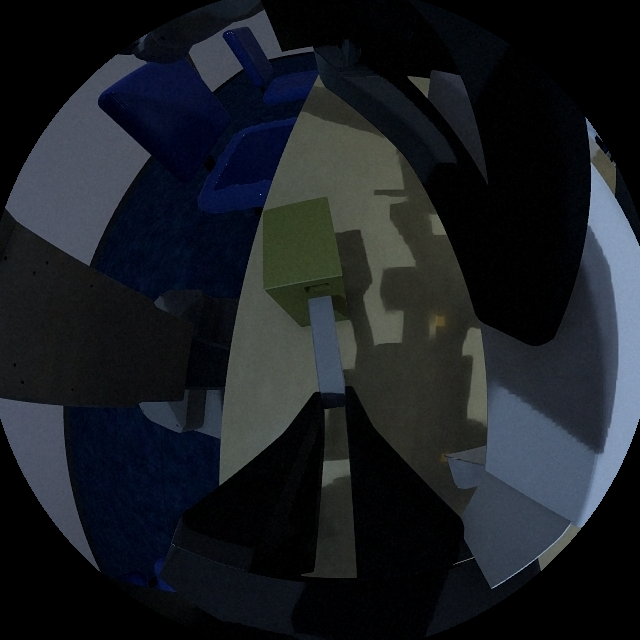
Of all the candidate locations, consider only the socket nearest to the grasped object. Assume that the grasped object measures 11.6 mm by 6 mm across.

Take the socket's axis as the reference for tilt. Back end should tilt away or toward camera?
away
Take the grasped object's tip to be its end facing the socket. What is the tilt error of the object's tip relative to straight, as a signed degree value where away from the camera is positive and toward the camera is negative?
+7°
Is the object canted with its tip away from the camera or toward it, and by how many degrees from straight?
Tip away from the camera, 7°
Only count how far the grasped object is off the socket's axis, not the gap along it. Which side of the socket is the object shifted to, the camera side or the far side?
The far side, 2.8 mm.
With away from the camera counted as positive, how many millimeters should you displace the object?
-2.8 mm
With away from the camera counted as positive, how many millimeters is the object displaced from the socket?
2.8 mm
